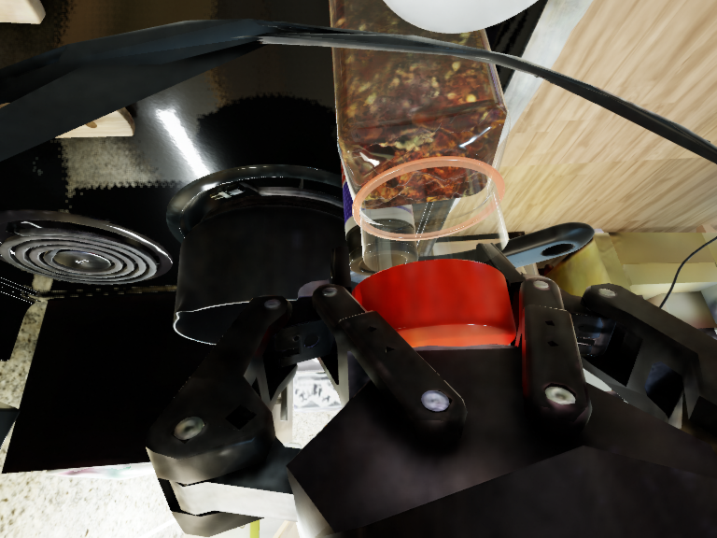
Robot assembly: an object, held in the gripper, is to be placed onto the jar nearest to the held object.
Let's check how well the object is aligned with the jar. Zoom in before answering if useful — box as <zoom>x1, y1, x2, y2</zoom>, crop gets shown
<zoom>310, 40, 630, 360</zoom>
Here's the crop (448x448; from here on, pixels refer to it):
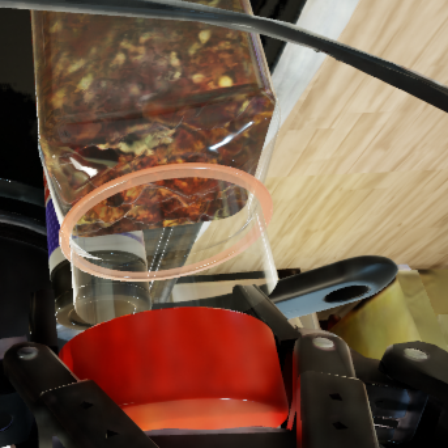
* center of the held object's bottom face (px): [162, 356]
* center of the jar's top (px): [163, 236]
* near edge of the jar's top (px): [156, 172]
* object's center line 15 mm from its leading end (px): [169, 411]
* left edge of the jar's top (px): [61, 253]
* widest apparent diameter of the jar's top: 217 px
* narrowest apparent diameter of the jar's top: 107 px
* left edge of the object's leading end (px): [59, 369]
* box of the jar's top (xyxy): [59, 170, 273, 283]
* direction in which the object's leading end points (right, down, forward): [-0.04, -0.89, 0.44]
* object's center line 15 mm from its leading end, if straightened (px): [170, 412]
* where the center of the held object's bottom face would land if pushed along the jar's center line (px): [148, 256]
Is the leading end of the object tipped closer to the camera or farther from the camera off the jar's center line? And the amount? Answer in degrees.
farther, 5°
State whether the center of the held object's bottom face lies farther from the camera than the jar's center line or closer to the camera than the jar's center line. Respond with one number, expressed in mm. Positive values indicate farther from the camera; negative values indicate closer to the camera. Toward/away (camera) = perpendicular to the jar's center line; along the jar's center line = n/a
10
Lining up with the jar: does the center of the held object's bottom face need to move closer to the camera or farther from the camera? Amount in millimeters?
closer, 10 mm
